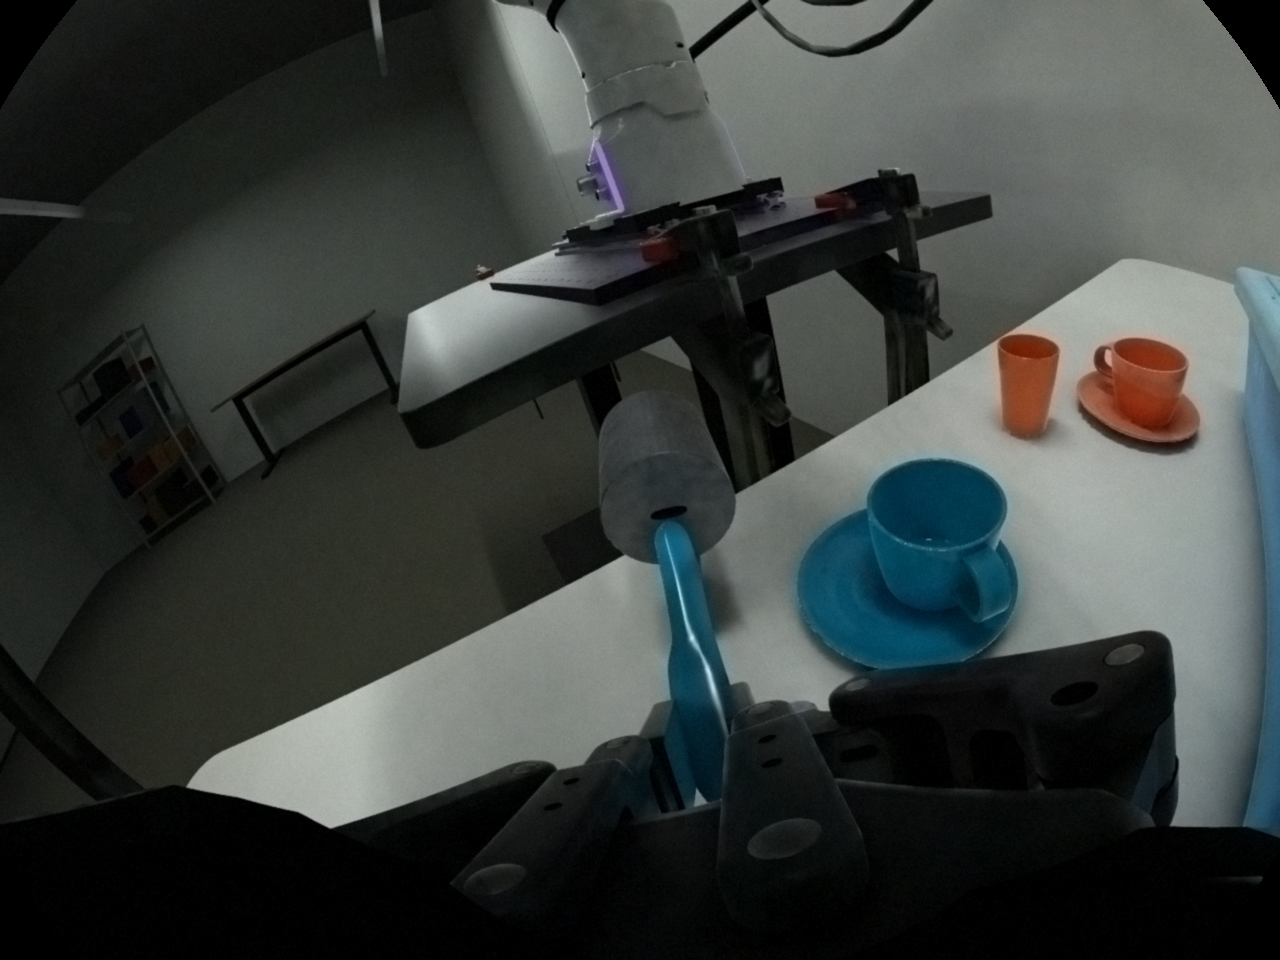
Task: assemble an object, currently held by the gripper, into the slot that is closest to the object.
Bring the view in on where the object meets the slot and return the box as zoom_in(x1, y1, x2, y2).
zoom_in(570, 460, 730, 620)
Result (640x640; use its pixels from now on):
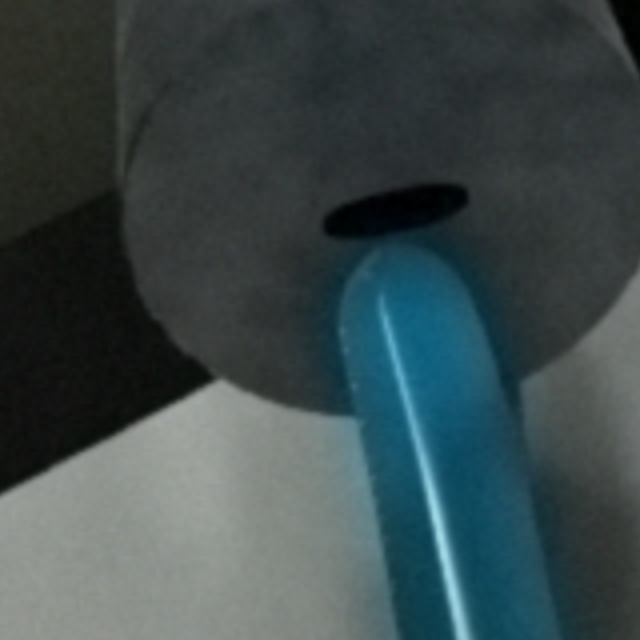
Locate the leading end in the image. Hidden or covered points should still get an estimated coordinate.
(390, 250)
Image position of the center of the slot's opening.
(395, 211)
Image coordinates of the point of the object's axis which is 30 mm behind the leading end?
(454, 534)
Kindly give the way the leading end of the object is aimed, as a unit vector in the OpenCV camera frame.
[-0.13, -0.67, 0.73]
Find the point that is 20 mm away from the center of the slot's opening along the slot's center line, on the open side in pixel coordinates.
(425, 355)
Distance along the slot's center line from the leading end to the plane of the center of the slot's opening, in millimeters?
2.8 mm
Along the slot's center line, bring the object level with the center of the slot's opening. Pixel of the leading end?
(386, 231)
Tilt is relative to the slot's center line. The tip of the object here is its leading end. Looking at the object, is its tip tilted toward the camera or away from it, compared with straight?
toward
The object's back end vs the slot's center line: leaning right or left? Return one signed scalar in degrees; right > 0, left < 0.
1
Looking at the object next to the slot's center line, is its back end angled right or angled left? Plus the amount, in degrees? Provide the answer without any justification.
Right, 1°
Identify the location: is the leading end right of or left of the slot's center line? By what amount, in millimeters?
Left, 1.1 mm
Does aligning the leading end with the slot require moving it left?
No
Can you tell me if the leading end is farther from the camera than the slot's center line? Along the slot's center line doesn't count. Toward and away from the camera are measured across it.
Yes
